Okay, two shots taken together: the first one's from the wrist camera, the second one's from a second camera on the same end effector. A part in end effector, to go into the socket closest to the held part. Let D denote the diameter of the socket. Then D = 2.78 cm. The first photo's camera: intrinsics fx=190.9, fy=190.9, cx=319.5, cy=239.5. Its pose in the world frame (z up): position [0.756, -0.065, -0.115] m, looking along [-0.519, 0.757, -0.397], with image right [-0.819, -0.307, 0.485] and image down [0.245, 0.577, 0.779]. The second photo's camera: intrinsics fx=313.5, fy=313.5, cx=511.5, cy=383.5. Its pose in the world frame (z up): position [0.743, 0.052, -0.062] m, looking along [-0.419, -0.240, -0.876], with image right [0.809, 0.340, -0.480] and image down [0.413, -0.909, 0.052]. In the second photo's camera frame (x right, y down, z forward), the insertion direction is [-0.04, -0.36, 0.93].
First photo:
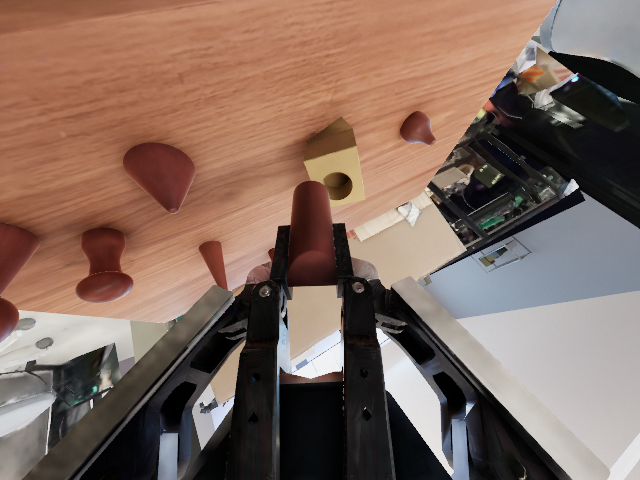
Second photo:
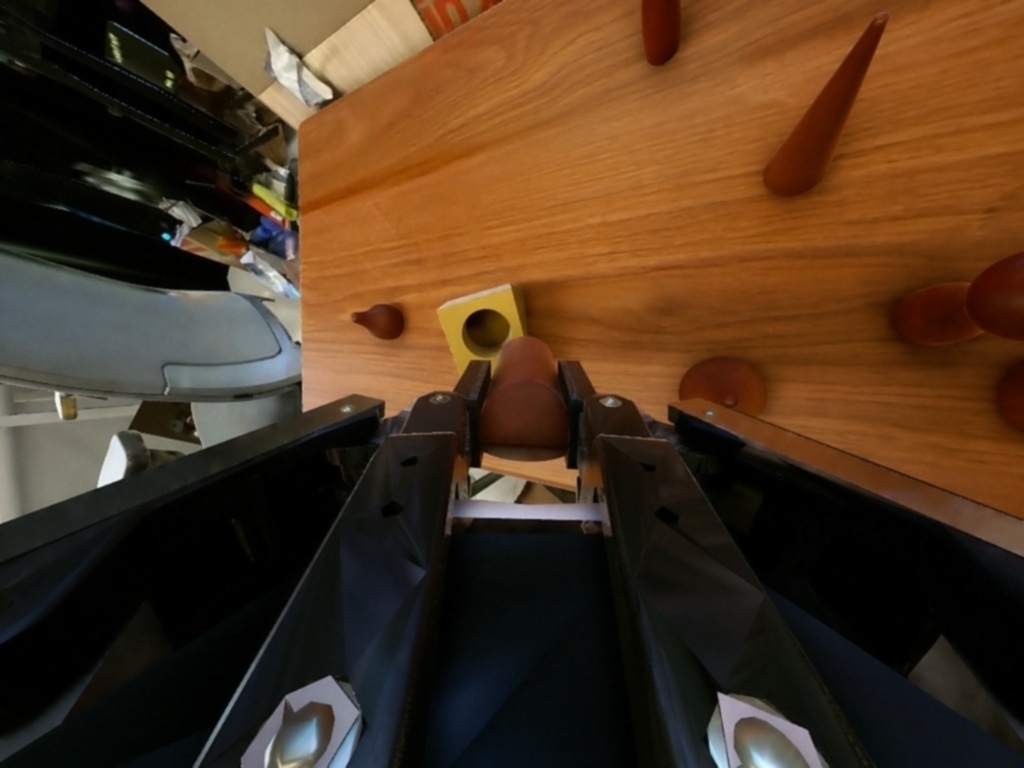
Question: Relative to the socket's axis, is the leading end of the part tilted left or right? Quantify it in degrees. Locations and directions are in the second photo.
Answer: 5° right
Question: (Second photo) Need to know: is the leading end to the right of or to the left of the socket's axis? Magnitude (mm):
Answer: 20 mm right
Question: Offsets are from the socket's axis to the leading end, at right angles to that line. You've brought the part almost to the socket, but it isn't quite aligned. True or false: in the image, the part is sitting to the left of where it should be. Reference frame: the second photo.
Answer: False
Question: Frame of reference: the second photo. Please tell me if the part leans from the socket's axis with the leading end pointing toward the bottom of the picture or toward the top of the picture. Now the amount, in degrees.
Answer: 1° down
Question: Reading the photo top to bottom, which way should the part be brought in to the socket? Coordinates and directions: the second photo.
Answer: Toward the top
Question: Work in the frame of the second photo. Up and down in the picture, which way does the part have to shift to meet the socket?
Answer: Up
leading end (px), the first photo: [311, 196]
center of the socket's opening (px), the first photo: [336, 187]
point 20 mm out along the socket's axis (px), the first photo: [337, 200]
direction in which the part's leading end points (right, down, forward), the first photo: [-0.04, -0.73, 0.68]
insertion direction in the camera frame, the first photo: [0.04, -0.73, 0.69]
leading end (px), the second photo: [525, 363]
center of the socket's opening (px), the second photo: [486, 334]
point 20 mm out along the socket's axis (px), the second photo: [485, 342]
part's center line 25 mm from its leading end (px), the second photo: [525, 380]
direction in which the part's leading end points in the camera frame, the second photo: [0.05, -0.35, 0.94]
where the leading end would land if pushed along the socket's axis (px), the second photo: [521, 348]
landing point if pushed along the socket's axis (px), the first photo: [313, 178]
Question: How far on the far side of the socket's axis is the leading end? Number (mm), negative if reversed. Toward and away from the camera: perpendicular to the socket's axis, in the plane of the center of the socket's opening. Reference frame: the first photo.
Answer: -8
